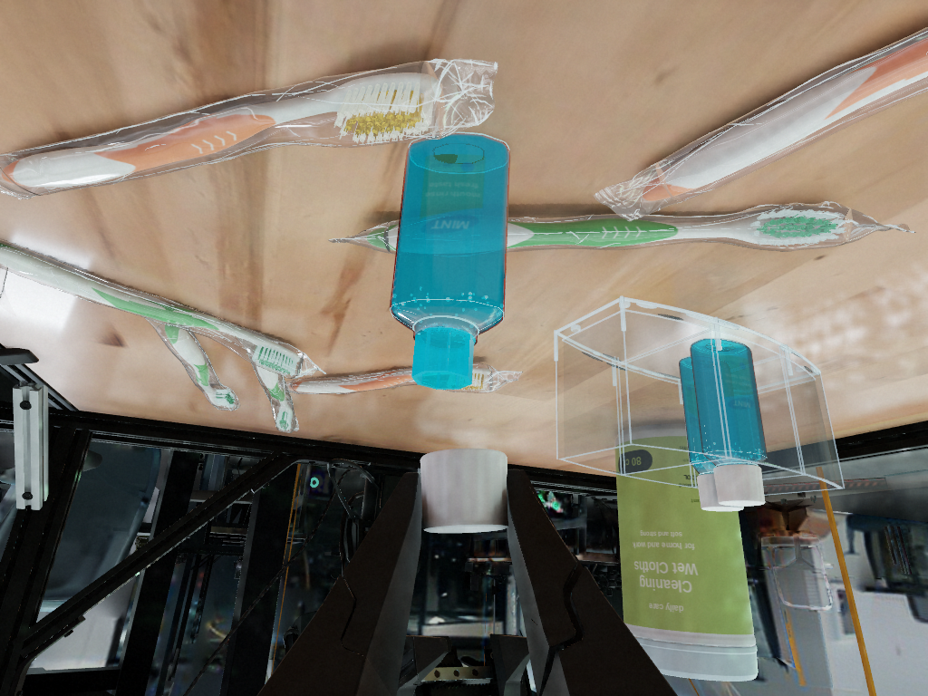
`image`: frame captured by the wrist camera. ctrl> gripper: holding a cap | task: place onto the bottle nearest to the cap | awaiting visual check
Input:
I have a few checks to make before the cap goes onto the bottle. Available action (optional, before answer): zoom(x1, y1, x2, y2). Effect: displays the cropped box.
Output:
zoom(340, 310, 580, 550)
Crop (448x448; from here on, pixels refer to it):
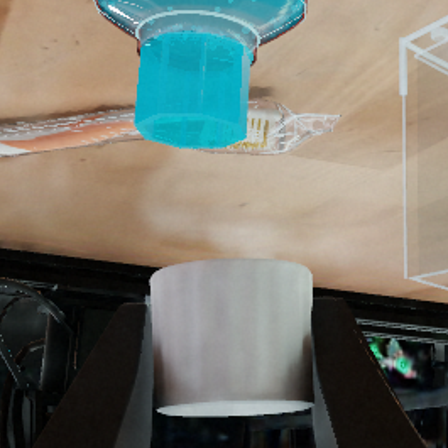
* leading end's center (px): [230, 275]
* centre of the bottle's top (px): [190, 131]
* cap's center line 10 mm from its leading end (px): [233, 347]
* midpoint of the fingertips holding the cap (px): [233, 309]
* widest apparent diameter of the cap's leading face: 162 px
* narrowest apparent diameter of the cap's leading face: 33 px
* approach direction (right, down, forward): [0.05, -0.92, 0.38]
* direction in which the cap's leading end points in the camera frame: [-0.04, -0.92, 0.39]
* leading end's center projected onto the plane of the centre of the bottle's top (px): [239, 119]
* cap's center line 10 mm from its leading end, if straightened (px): [226, 347]
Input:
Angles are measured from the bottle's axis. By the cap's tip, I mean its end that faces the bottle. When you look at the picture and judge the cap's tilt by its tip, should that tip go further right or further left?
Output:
The tip should go further right.
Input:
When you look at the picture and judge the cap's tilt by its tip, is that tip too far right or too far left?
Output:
The tip is too far left.
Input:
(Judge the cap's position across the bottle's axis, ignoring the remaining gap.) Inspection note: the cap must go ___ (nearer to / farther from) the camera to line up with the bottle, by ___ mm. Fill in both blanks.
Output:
Farther from, 7.5 mm
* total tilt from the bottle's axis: 5.2 deg
